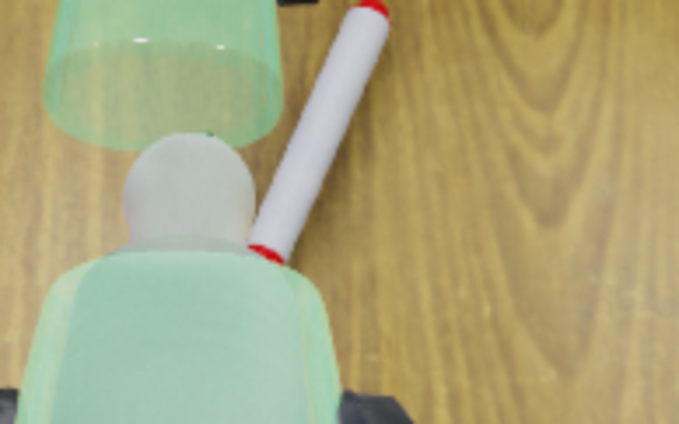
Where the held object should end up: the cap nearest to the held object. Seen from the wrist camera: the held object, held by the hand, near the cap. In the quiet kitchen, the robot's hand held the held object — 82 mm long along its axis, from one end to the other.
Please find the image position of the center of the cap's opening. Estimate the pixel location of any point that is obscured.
(163, 99)
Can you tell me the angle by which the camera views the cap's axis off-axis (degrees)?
38°
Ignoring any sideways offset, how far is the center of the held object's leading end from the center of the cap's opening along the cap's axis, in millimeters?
1.9 mm
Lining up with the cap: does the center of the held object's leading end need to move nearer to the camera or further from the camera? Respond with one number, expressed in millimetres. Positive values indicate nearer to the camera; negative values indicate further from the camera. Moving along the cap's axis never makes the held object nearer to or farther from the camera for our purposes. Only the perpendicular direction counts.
3.0
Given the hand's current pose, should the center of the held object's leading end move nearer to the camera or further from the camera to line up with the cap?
Nearer
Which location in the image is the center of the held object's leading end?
(192, 134)
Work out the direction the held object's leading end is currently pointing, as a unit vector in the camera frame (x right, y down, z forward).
[-0.04, -0.57, 0.82]
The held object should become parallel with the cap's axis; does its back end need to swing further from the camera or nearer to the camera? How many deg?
Further, 10°
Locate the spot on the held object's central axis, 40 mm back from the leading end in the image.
(183, 362)
